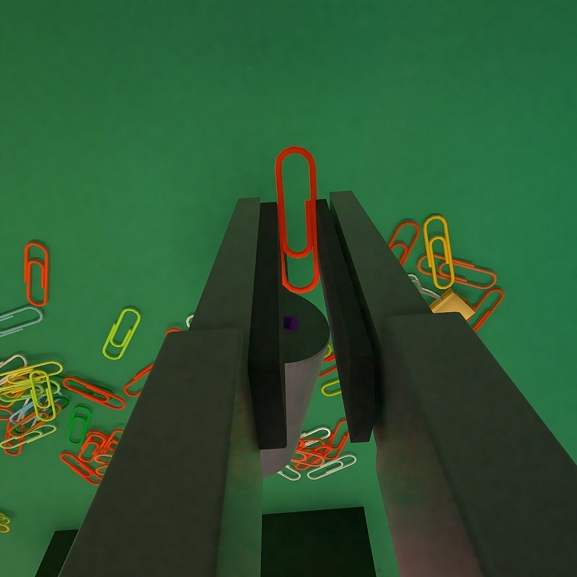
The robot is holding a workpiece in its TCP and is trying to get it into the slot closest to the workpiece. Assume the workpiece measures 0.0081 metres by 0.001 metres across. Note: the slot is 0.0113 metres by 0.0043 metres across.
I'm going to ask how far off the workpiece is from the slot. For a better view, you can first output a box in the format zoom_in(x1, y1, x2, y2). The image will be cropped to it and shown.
zoom_in(150, 160, 480, 490)
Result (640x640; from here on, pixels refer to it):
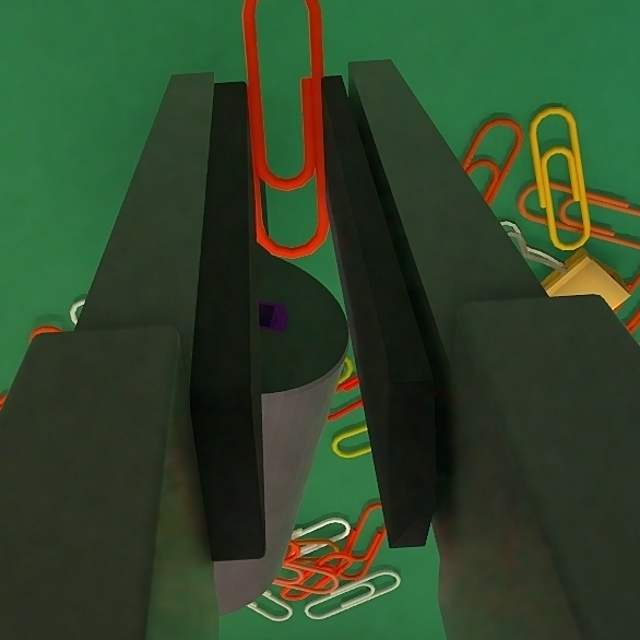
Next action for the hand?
Tilt the workpiece's rear end 16° right and 11° toward the camera, pivoting on its leading end. Twist it 6° counterclockwise, as seen from its rear end. Move the workpiece 5.4 mm left and 7.6 mm away from the camera. Then slide it straight in.
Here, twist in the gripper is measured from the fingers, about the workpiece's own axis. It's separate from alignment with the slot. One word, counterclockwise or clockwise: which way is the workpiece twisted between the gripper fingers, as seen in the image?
clockwise
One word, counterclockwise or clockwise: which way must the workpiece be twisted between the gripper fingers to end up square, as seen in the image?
counterclockwise
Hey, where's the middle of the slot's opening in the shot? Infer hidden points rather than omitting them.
(230, 310)
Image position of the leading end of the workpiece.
(292, 258)
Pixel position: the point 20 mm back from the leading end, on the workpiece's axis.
(279, 59)
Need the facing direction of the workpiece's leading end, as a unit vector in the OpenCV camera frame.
[0.07, 0.93, 0.35]
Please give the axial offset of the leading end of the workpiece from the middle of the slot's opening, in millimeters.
13.6 mm
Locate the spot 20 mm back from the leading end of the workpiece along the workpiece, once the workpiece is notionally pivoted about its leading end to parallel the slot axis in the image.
(337, 73)
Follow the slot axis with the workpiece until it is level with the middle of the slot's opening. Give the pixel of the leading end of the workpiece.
(268, 360)
